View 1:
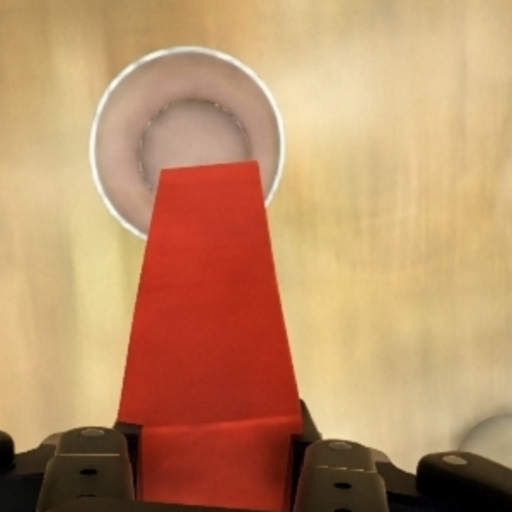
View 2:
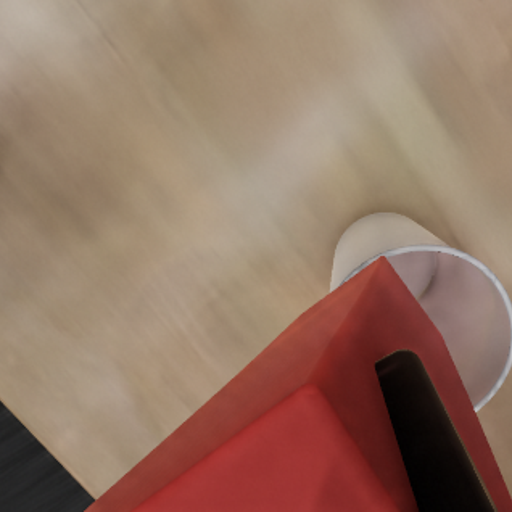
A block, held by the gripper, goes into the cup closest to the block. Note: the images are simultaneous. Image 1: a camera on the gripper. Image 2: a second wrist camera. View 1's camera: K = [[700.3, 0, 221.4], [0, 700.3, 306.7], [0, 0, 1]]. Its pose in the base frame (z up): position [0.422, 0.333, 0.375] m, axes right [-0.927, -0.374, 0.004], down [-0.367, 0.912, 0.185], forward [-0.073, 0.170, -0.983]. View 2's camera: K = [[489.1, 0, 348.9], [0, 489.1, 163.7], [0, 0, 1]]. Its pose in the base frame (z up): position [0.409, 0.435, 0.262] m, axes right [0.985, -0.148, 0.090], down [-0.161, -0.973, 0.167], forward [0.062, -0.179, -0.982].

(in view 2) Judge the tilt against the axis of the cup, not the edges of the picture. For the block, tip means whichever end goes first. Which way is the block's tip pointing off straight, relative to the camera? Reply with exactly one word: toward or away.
away
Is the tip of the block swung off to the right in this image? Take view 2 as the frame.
Yes.
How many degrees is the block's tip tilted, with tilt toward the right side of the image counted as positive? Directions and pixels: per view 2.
4°
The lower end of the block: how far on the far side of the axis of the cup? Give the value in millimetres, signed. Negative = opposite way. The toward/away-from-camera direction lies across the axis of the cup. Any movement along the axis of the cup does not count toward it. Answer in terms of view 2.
-20
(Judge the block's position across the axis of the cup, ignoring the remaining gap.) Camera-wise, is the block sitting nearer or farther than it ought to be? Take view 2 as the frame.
nearer
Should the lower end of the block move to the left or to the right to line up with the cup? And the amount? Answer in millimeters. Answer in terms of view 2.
Right, 15 mm
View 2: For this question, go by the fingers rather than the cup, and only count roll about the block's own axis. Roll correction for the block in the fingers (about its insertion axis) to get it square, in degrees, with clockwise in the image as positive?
8°
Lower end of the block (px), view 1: (213, 208)
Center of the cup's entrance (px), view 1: (187, 150)
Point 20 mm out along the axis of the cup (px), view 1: (185, 148)
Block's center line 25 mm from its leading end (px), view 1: (214, 235)
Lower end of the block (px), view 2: (371, 325)
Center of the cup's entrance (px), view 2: (419, 343)
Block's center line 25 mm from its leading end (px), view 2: (367, 341)
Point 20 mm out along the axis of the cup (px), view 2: (432, 374)
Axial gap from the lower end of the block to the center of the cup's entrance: 9 mm
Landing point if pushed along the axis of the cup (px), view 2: (368, 312)
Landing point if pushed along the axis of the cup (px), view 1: (214, 206)
